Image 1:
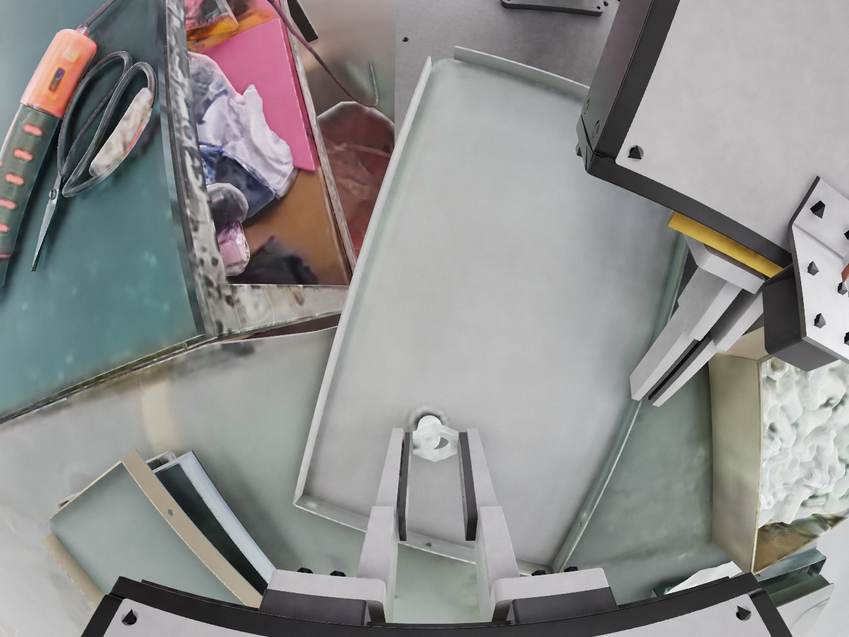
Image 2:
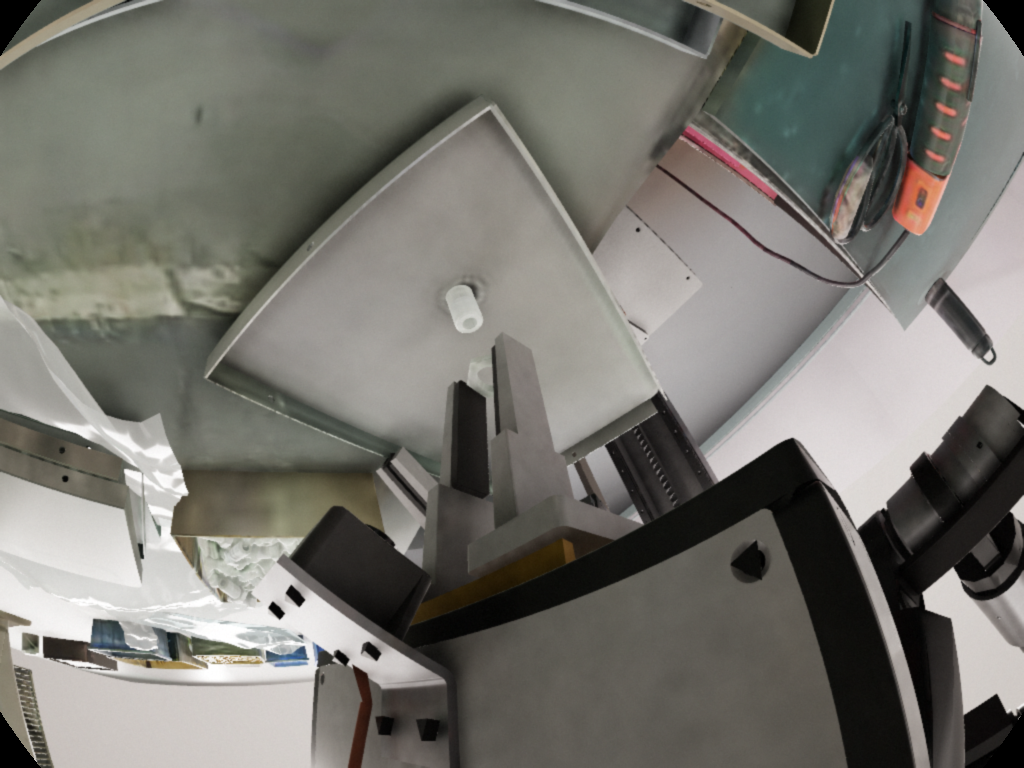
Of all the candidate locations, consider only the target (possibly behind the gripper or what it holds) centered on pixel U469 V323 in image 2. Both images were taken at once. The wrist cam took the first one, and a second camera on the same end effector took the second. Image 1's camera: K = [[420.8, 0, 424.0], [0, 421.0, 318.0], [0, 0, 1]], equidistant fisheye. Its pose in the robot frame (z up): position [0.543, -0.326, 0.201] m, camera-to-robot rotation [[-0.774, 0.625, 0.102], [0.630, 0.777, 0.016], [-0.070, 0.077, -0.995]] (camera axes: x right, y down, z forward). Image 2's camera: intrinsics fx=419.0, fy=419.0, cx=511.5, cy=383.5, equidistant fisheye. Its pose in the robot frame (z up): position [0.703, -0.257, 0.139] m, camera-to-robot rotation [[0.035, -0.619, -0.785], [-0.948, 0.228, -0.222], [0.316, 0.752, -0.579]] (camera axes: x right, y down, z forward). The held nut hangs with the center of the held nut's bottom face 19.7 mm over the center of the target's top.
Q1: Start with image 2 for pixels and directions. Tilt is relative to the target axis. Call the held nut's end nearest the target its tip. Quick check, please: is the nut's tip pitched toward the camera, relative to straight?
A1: No
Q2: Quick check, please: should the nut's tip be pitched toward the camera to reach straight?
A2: Yes
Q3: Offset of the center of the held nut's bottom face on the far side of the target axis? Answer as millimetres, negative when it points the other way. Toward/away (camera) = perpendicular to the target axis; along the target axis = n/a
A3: +8.4
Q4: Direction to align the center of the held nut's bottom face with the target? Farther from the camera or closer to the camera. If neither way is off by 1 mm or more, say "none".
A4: closer
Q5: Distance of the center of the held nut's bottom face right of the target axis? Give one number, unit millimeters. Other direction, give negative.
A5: +1.2
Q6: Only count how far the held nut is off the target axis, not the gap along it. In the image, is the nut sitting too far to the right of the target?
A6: Yes
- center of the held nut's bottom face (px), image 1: [435, 439]
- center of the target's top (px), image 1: [427, 439]
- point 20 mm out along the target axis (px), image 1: [424, 456]
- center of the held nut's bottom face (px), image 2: [492, 373]
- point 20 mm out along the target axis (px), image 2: [484, 361]
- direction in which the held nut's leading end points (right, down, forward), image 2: [0.07, -0.63, 0.78]
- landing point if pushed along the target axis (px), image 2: [478, 336]
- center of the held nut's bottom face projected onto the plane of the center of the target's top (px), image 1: [437, 423]
